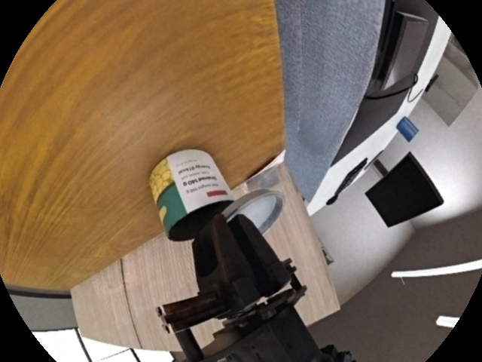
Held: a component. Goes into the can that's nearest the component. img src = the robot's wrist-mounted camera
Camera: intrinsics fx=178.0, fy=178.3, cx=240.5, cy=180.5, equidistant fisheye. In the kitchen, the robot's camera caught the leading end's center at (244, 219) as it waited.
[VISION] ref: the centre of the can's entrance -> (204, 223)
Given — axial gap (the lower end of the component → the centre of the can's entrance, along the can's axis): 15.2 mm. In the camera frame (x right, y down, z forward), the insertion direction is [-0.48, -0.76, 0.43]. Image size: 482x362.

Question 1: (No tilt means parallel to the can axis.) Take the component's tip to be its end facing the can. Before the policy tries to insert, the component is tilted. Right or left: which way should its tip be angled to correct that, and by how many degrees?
Right, 6.2 degrees
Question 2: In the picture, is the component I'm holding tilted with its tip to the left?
Yes
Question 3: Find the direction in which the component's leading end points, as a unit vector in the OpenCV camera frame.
[-0.56, -0.59, 0.58]
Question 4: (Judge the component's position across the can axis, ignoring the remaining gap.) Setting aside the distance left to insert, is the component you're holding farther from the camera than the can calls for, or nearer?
Nearer
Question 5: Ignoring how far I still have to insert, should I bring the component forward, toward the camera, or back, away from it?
I should bring it back.
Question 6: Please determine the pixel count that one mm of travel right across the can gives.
1.2
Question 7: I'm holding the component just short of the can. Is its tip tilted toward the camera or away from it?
Away from the camera.
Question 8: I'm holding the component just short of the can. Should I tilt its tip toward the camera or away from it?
Toward the camera.
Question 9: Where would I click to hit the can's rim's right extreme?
(237, 206)
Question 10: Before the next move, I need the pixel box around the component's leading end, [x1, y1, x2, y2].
[209, 188, 275, 244]
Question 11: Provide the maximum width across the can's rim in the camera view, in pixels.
75
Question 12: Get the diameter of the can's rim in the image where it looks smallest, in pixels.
26
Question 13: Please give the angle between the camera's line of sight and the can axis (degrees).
70.7
